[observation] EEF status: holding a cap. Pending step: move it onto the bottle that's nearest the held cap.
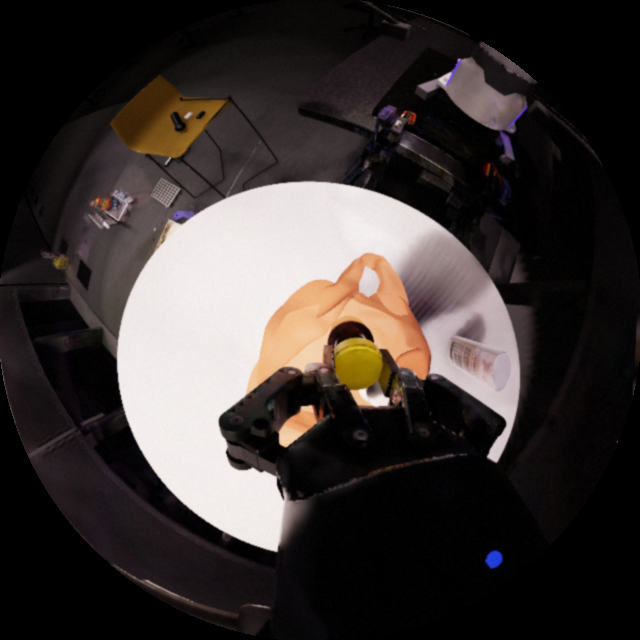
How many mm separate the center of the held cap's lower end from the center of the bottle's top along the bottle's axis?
Can't tell exactly from nearly end-on: about 29 to 50 mm. A look from the side would settle it.
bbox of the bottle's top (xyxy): [335, 333, 368, 366]
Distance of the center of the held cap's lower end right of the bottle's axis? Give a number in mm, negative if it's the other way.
1
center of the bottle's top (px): (352, 350)
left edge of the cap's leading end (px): (329, 360)
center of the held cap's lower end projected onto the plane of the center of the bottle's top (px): (352, 350)
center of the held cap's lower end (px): (355, 360)
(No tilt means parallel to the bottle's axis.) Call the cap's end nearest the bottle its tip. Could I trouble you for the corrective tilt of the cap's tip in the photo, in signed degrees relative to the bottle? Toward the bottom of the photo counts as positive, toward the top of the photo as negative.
+19.2°
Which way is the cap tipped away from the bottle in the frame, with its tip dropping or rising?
rising
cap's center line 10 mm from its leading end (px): (356, 367)
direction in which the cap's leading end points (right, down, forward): [0.03, -0.41, 0.91]
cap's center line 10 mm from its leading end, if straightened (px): (356, 363)
